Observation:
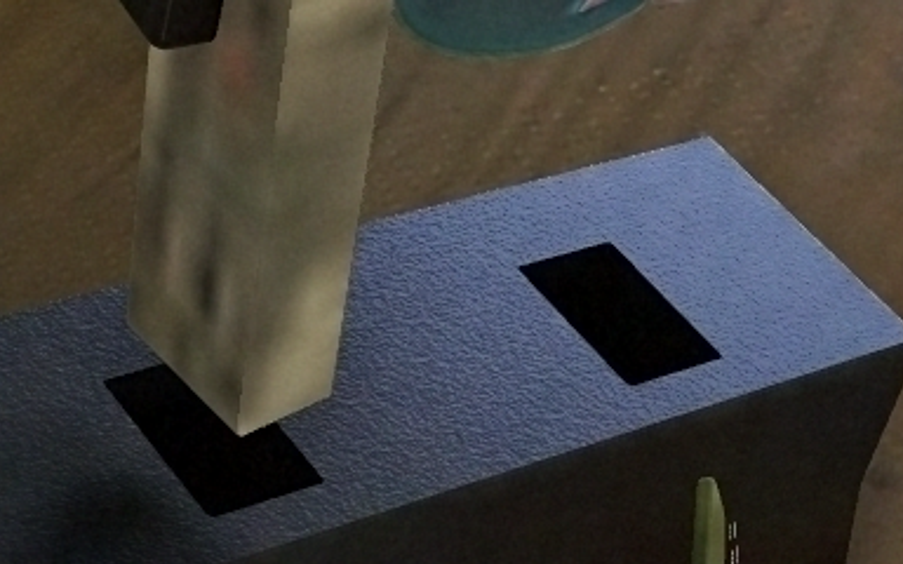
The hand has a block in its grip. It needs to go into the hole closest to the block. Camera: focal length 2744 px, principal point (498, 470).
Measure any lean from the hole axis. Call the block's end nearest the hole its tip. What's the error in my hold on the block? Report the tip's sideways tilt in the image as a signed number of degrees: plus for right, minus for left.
4°
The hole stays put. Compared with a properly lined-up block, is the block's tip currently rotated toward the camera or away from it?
The tip is rotated 3° away from the camera.
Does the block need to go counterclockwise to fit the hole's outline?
No
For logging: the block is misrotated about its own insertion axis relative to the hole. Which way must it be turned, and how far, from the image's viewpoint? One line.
clockwise 5 degrees
